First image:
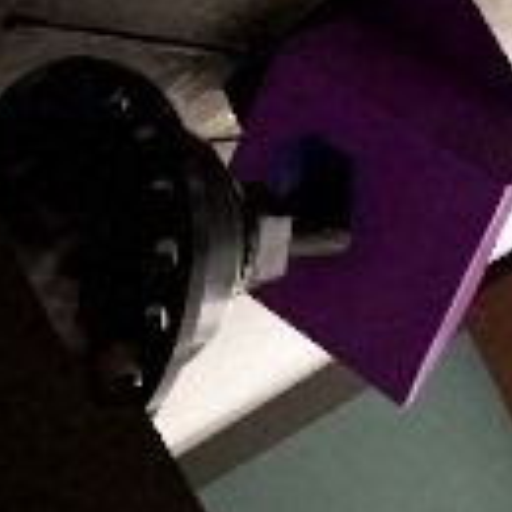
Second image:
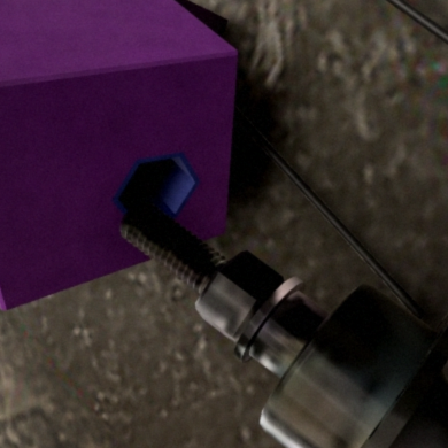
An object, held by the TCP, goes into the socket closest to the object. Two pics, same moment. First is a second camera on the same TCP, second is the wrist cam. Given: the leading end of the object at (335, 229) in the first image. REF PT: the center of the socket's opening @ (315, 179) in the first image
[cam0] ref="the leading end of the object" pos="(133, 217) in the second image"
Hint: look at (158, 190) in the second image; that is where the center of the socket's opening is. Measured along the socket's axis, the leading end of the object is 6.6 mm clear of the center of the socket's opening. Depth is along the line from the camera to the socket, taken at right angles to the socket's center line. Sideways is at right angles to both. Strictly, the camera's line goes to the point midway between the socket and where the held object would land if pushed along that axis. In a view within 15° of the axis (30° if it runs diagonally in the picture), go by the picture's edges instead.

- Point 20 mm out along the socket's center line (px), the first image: (256, 225)
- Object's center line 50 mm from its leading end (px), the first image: (85, 249)
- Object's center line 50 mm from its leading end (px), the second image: (371, 394)
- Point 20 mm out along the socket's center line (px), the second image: (218, 255)
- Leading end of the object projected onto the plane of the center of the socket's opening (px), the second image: (115, 195)
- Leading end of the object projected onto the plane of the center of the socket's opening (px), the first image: (351, 214)

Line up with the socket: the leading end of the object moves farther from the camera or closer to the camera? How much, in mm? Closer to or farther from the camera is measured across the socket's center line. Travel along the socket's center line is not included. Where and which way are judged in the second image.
Farther, 5 mm

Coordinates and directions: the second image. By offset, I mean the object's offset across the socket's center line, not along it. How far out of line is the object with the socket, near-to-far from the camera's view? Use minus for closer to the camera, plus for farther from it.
-5 mm

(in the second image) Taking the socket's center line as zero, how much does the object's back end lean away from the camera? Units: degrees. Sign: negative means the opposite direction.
17.3

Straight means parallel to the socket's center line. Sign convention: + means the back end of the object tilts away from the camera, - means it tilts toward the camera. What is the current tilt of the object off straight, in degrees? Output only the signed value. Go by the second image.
+17.3

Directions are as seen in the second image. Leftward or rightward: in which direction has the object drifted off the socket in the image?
Leftward

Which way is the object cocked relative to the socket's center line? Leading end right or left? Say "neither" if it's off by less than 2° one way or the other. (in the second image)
Left
